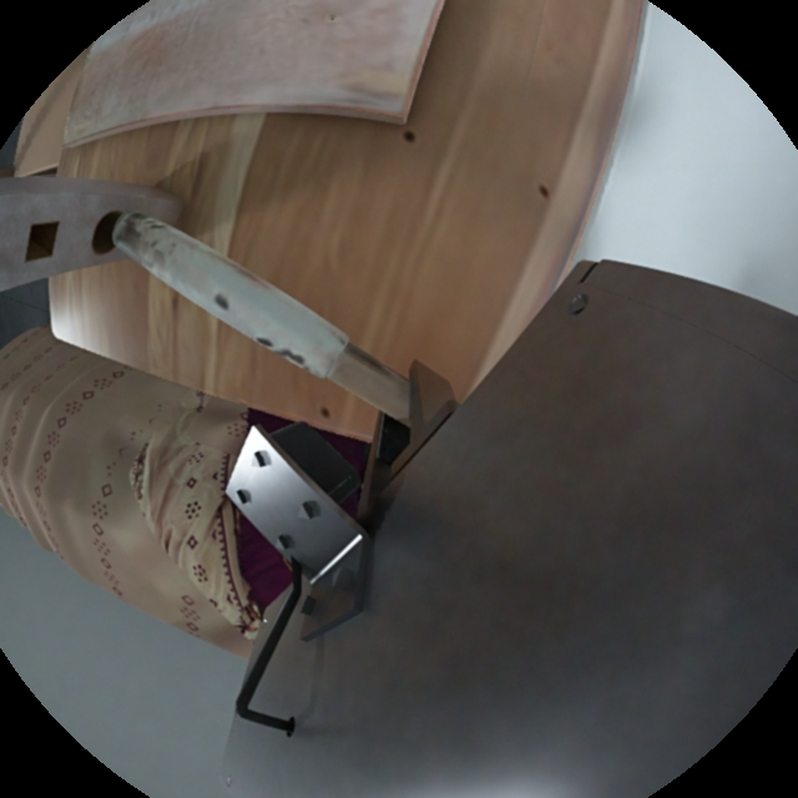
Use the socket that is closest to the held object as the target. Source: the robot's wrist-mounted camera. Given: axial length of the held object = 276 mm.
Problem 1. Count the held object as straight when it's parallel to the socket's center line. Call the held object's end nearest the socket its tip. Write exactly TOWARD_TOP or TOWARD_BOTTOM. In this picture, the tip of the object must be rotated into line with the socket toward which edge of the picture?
TOWARD_BOTTOM
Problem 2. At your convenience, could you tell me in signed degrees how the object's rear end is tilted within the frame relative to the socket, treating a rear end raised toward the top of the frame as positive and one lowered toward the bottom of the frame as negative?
-2°
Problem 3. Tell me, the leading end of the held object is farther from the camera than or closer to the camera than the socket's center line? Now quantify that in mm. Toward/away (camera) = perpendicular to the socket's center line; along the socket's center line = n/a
5 mm closer
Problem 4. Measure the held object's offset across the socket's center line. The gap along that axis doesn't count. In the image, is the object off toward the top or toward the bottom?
Top
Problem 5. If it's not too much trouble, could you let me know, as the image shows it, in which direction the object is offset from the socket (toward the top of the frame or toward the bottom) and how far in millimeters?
Toward the top of the frame, 8 mm
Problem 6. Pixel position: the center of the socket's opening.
(108, 232)
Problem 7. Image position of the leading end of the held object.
(125, 226)
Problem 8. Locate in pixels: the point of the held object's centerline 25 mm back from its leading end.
(150, 242)
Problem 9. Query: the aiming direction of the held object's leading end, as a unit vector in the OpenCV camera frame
[-0.82, -0.51, -0.24]
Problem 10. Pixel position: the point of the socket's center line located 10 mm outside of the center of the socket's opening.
(117, 238)
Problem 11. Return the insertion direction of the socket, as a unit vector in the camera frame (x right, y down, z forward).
[-0.84, -0.48, -0.25]
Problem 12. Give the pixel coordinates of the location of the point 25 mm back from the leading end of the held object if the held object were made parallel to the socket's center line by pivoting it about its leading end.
(151, 241)
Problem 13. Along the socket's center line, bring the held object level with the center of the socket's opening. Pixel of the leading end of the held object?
(110, 218)
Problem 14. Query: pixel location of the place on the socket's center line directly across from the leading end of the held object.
(123, 241)
